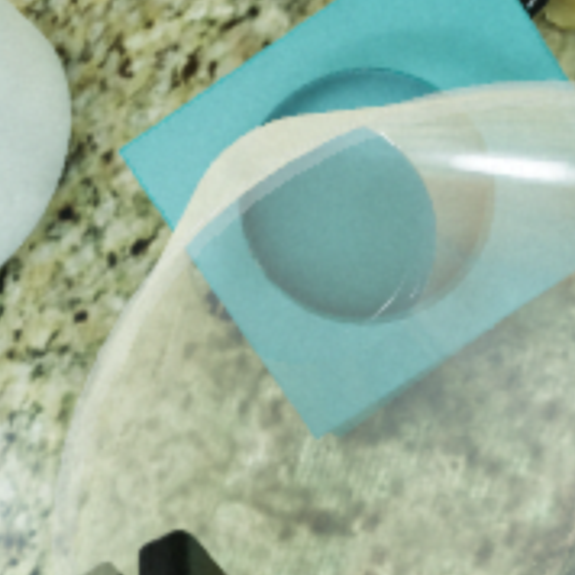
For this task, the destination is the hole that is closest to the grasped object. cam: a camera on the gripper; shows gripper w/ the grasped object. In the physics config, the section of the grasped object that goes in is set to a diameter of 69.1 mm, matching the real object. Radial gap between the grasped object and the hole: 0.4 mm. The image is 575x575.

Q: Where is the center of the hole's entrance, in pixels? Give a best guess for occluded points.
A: (366, 198)
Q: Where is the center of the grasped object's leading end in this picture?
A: (309, 239)
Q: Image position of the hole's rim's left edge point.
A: (238, 198)
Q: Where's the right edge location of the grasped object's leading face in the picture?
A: (424, 238)
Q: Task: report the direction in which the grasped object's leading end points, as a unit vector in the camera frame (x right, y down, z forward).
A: [-0.06, -0.24, 0.97]
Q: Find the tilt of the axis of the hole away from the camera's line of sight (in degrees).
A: 7 degrees
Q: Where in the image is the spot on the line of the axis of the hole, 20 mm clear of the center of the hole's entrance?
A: (375, 203)
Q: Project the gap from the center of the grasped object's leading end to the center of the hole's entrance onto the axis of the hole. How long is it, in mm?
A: Unclear from nearly end-on: about 0 to 12 mm. A look from the side would help.
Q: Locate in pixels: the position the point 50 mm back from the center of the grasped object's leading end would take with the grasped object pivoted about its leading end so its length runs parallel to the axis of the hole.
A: (321, 260)
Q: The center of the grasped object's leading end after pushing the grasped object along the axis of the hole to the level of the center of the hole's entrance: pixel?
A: (308, 238)
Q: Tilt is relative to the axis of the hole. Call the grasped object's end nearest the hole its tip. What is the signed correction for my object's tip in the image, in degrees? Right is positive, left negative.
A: 4°
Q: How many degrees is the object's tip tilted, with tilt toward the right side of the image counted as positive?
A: -4°
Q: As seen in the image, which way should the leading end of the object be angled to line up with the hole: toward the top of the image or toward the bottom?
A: bottom
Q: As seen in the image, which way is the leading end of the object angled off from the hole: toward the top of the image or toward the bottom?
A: top
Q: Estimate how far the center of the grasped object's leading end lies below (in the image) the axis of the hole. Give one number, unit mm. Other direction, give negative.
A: 11
